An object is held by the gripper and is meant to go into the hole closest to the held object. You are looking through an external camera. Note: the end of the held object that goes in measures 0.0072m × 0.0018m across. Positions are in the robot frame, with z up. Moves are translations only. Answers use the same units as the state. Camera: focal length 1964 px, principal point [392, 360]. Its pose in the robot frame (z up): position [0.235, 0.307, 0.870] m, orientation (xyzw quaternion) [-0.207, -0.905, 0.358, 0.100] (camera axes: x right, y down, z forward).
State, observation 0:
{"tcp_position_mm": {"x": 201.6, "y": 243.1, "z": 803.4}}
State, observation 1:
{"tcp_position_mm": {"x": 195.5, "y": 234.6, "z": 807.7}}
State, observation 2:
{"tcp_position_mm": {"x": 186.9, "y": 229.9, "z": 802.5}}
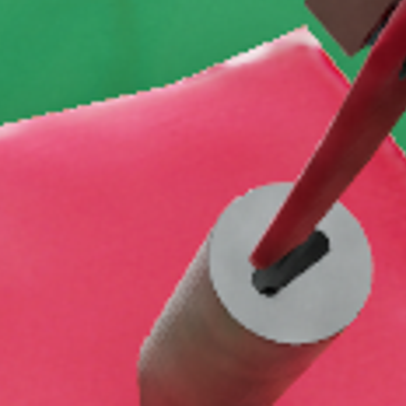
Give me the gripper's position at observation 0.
{"x": 201.6, "y": 243.1, "z": 803.4}
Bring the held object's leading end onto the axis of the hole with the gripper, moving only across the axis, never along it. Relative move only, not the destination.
{"x": -4.2, "y": -0.7, "z": 0.4}
